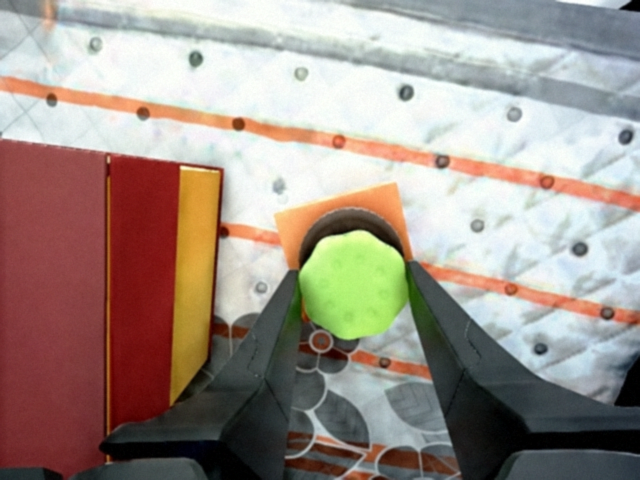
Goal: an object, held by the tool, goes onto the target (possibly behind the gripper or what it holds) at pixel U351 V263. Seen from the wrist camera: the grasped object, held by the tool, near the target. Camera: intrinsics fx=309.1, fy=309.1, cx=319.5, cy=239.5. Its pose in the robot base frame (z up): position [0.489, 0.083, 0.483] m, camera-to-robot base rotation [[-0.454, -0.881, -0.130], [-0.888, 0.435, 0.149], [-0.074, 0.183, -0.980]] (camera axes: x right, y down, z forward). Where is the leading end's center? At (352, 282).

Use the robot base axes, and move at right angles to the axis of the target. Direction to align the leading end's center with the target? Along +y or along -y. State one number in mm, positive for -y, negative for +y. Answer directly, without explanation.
+2.9

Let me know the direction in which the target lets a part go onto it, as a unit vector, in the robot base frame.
[0.00, 0.00, -1.00]

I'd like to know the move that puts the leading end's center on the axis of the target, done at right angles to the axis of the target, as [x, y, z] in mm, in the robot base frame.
[7.6, -2.9, 0.0]

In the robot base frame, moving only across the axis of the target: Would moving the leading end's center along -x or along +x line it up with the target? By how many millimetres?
+x, 7.6 mm

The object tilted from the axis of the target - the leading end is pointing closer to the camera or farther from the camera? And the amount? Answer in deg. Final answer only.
farther, 1 degree

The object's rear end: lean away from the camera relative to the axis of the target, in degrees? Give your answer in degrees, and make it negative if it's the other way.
-1

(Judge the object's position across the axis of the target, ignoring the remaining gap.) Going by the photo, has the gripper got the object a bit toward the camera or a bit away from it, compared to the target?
A bit away from the camera, 8.1 mm.

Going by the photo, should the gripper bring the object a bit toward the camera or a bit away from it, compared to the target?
A bit toward the camera, 8.1 mm.

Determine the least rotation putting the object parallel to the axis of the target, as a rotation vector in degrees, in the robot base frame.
[0, -1, 0]
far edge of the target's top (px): (355, 312)
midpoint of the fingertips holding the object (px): (347, 273)
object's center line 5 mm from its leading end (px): (353, 285)
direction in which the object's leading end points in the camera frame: [0.08, -0.16, 0.98]
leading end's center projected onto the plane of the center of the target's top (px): (352, 280)
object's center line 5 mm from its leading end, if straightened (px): (353, 285)
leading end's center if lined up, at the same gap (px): (351, 264)
